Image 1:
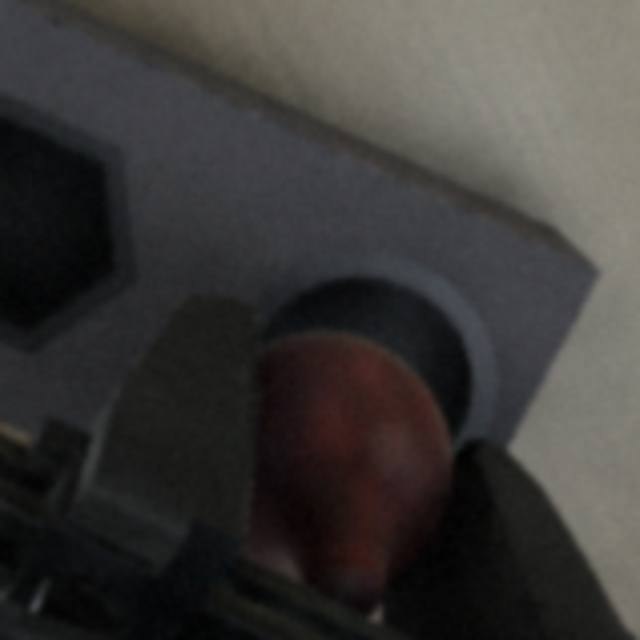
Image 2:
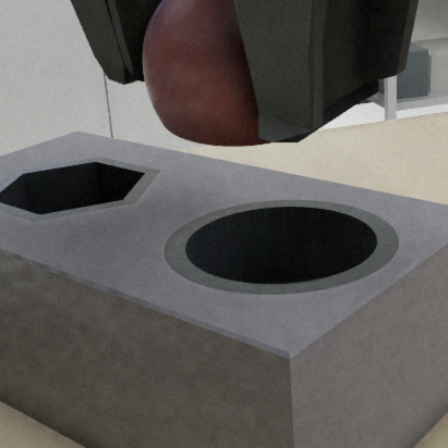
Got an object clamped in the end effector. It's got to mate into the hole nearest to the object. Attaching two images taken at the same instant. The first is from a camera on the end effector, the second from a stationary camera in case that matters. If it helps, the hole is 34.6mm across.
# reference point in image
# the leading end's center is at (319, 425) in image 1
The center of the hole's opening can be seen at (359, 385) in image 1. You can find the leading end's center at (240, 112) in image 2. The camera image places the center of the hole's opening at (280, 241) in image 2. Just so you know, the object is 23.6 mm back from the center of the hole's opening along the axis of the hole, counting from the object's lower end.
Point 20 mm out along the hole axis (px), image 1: (365, 429)
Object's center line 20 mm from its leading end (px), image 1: (330, 503)
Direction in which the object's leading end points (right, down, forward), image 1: [0.02, -0.30, 0.95]
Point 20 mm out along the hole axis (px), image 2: (274, 135)
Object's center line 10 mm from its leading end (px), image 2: (238, 58)
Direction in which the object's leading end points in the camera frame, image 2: [0.04, 0.87, 0.49]
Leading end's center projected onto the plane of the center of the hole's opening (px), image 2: (248, 235)
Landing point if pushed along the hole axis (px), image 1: (318, 373)

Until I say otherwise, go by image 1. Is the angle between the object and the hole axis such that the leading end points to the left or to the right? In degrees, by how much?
3 deg left

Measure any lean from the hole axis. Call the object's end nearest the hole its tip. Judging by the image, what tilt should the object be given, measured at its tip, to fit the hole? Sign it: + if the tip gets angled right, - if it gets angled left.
3°

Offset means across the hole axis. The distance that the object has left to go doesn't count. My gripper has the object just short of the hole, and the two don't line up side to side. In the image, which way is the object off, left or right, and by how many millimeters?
Left, 6.3 mm

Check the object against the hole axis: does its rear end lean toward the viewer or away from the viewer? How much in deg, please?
8 deg away

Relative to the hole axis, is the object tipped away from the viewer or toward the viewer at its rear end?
Away

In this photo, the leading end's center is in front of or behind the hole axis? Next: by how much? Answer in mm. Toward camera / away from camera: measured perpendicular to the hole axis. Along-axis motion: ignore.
2.4 mm in front

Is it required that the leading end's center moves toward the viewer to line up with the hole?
No

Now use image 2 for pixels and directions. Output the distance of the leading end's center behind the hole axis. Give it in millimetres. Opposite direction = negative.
3.4

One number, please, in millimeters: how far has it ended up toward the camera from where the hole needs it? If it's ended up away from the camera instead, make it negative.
-3.4 mm
